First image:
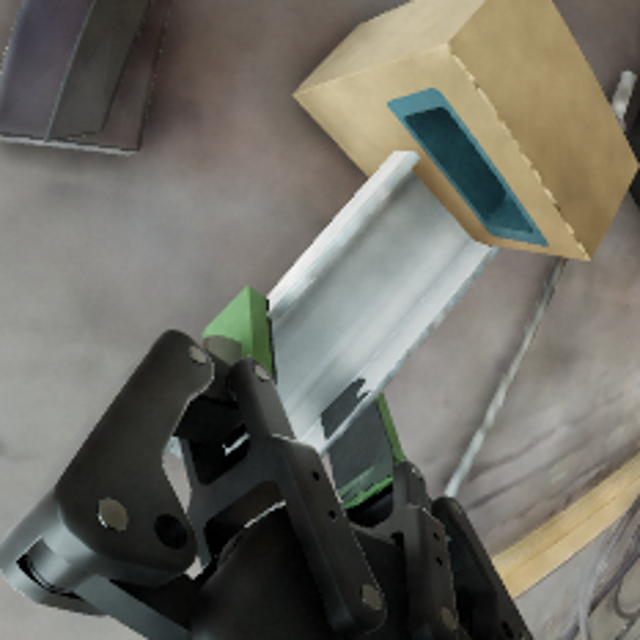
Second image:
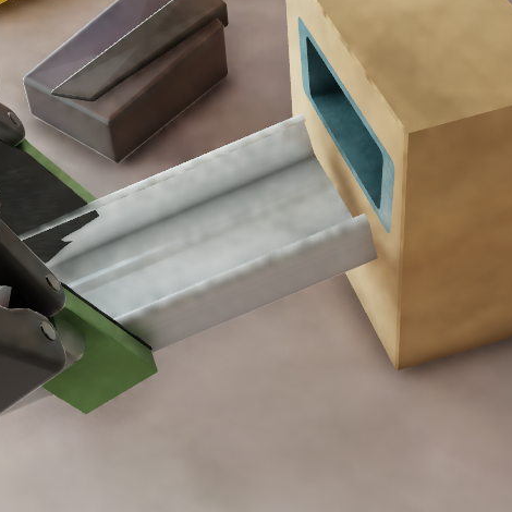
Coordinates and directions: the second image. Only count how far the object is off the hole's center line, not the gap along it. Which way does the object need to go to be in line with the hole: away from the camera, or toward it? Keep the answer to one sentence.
It needs to go toward the camera.
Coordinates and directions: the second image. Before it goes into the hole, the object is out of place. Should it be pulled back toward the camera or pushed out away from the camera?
Pulled back
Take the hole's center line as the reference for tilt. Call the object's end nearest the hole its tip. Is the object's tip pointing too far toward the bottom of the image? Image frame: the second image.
No
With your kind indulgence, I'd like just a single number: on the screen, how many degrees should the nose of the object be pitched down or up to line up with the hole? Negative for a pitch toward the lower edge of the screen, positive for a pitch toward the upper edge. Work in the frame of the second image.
-8°
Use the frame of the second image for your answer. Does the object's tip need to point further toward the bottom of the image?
Yes
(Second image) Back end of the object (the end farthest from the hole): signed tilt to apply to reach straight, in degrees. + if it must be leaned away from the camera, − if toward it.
-7°
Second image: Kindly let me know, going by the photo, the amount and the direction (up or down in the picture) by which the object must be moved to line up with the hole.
Up, 16.1 mm
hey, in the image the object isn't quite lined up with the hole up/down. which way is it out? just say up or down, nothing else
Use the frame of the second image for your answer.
down
